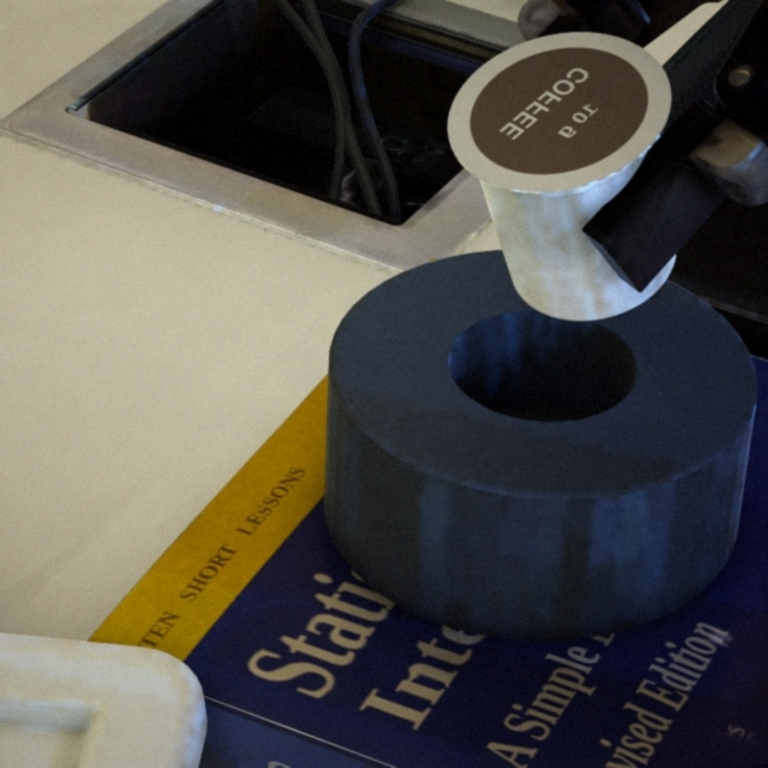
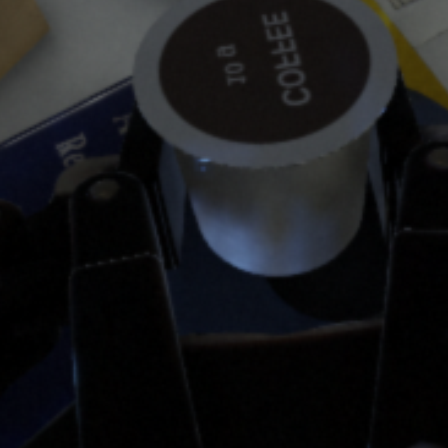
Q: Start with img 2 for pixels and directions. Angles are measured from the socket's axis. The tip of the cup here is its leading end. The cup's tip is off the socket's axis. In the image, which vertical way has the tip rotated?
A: Down
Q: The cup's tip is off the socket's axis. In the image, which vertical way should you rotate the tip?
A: Up
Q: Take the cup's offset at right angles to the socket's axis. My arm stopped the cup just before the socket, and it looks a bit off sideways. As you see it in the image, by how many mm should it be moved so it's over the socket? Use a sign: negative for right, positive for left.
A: -15.5 mm
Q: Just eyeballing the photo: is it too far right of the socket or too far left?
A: It's too far left.
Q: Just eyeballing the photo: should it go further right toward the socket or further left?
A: It should go further right.
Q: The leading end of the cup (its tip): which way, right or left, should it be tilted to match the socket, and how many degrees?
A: Left, 2.3°
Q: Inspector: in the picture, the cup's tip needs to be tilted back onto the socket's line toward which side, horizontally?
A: Left
